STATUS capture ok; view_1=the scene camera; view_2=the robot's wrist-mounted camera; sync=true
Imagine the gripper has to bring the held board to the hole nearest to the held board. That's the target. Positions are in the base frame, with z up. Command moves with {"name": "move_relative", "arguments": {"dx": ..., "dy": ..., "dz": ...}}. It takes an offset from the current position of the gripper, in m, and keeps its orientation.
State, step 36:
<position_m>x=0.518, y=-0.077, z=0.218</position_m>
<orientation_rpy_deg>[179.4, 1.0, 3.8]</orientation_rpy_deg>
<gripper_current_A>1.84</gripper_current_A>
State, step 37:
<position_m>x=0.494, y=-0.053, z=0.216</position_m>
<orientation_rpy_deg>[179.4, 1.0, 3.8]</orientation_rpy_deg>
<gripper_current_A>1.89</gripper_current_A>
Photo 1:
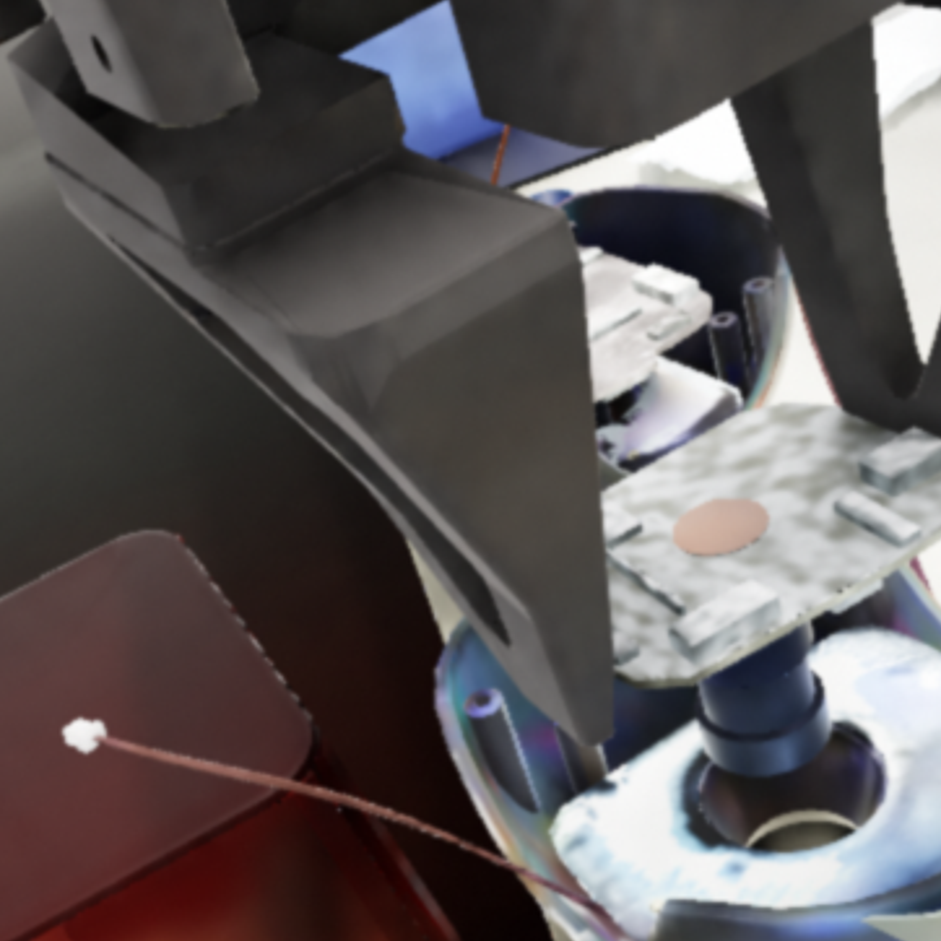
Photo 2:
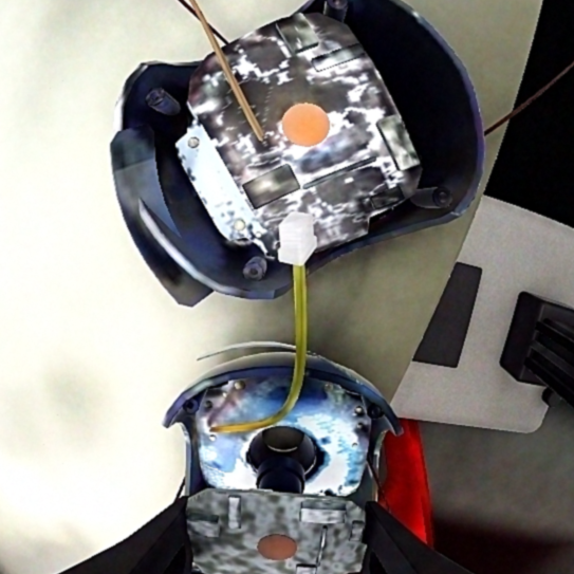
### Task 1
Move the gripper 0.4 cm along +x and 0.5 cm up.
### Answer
{"name": "move_relative", "arguments": {"dx": 0.004, "dy": 0.000, "dz": 0.005}}

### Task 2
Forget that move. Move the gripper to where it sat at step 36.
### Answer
{"name": "move_relative", "arguments": {"dx": 0.024, "dy": -0.024, "dz": 0.002}}

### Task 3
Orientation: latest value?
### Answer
[179.4, 1.0, 3.8]
